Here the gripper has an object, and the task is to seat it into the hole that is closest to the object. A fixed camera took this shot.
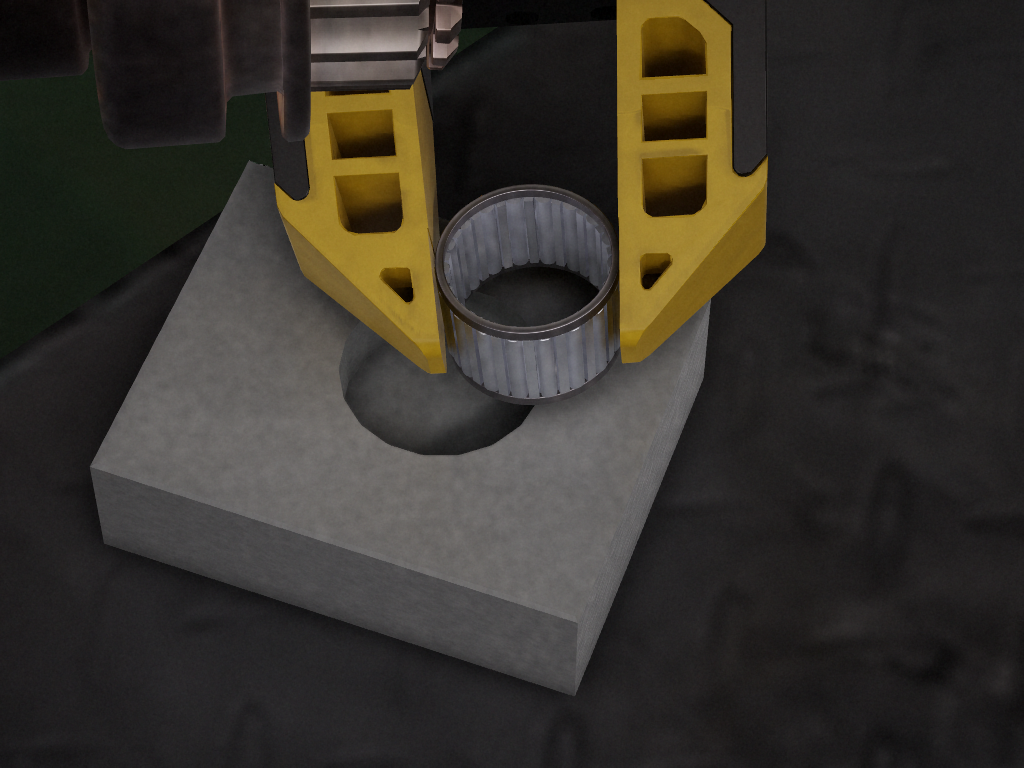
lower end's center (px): (535,332)
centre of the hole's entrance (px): (441,369)
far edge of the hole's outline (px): (442,285)
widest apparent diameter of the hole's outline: 203 px
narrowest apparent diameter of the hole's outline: 169 px
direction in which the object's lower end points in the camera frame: [0.07, 0.56, 0.83]
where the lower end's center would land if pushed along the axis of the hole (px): (535,341)
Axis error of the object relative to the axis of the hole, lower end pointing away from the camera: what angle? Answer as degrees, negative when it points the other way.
0
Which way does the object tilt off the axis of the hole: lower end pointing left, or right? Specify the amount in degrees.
right, 4°
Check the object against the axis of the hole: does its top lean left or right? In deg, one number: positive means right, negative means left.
-4
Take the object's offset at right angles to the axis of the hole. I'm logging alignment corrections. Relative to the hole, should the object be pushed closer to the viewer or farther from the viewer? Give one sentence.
It should be pushed closer to the viewer.
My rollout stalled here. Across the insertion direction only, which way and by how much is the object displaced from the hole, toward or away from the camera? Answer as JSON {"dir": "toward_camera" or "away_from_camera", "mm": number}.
{"dir": "away_from_camera", "mm": 5.9}
